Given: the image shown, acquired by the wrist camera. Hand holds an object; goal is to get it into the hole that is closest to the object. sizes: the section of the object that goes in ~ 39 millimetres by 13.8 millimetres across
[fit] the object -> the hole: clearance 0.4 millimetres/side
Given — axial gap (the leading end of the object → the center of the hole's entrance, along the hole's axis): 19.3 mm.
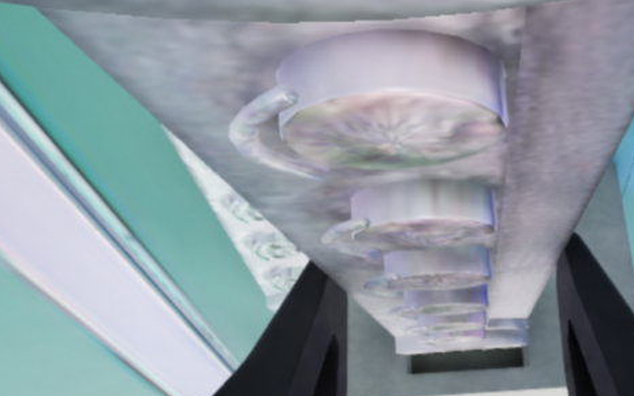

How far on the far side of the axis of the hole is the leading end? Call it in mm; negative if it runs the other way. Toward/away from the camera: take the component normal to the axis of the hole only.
0.2
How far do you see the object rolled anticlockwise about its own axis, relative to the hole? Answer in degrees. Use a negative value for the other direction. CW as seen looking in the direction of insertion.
0
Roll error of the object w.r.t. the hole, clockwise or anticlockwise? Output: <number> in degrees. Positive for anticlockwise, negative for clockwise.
0
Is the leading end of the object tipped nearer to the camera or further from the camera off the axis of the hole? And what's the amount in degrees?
14° further
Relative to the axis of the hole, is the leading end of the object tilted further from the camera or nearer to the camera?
Further
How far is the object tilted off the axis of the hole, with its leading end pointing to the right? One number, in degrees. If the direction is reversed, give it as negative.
1
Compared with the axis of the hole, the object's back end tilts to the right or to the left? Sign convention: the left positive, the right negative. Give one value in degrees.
1
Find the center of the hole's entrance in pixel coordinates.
(467, 348)
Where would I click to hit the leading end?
(461, 327)
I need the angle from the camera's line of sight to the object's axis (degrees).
6
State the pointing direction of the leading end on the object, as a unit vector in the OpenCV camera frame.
[-0.01, 0.25, 0.97]
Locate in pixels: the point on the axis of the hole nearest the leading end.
(467, 328)
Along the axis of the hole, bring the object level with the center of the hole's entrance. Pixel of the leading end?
(462, 348)
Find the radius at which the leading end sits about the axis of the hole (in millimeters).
1.7
